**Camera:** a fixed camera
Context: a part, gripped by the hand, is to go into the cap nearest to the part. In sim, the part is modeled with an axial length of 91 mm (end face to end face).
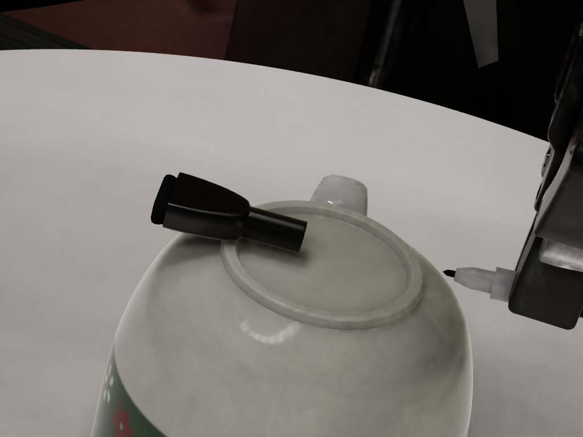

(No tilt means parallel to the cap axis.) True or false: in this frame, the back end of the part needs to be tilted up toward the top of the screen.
False
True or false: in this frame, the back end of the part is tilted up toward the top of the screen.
True
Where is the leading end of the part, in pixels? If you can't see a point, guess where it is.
(442, 271)
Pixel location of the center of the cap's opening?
(303, 237)
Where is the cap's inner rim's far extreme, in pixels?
(303, 237)
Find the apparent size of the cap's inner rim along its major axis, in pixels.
24 px
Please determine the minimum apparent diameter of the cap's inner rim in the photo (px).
1 px
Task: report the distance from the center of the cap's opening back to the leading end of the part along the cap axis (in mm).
44.2 mm
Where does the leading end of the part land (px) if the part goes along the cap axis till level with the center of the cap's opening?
(304, 234)
